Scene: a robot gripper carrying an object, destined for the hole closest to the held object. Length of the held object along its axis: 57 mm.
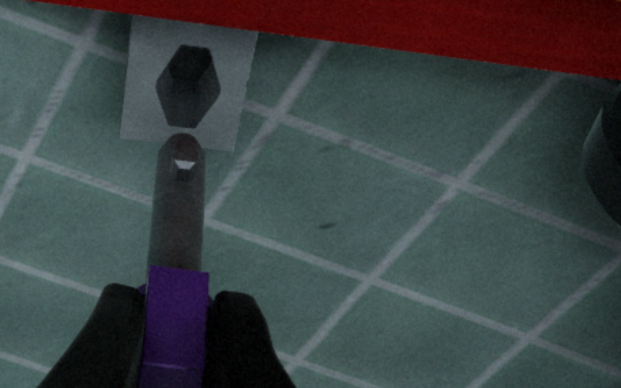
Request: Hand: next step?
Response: Tilt the object's tail end 3 degrees toward the viewer, pivoting on its leading end. Shift the object 2.1 mm away from the viewer. Then slide it straight in.
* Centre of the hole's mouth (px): (187, 88)
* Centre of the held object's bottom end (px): (182, 138)
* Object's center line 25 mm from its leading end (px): (175, 245)
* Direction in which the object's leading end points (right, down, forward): [0.12, -0.70, 0.71]
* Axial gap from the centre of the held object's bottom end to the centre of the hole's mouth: 17.0 mm
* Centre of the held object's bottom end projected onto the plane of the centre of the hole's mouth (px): (186, 79)
